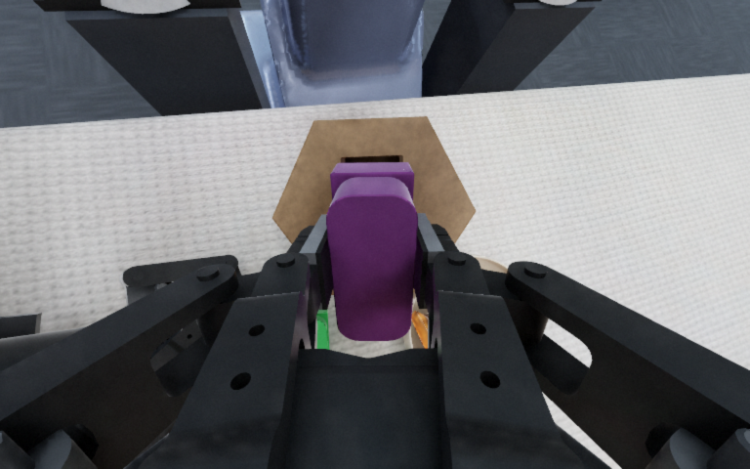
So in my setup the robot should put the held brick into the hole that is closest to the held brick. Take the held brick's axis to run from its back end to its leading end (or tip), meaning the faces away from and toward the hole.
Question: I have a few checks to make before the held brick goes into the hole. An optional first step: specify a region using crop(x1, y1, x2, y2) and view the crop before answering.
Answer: crop(260, 100, 500, 340)
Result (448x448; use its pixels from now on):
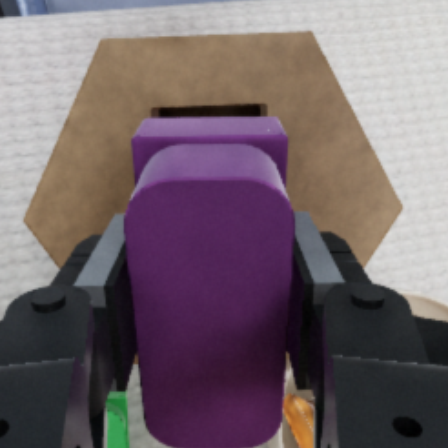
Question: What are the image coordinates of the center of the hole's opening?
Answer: (212, 214)
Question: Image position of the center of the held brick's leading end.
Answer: (212, 242)
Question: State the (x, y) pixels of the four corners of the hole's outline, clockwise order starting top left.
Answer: (149, 107), (267, 103), (268, 309), (164, 312)
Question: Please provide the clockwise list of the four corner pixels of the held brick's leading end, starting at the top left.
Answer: (142, 118), (278, 116), (268, 341), (160, 342)
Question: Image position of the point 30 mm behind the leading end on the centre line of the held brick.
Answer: (211, 307)
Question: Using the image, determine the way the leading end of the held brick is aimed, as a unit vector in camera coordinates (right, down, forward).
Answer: [0.00, -0.45, 0.89]
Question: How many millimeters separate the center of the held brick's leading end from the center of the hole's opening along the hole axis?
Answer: Can't tell exactly when looking along the axis: roughly 31 to 47 mm. A look from the side would help.
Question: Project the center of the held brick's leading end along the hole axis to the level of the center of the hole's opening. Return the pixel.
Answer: (212, 214)
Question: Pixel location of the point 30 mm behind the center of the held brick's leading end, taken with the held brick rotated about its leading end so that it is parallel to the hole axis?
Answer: (212, 283)
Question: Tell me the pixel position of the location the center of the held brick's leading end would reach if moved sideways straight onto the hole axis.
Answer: (212, 242)
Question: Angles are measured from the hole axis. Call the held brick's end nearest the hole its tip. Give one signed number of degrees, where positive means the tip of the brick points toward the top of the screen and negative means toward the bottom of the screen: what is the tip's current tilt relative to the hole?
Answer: 10
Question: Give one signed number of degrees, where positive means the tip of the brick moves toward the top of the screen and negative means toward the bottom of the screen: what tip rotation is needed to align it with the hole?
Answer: -10
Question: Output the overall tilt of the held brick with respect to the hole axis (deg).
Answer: 10 degrees
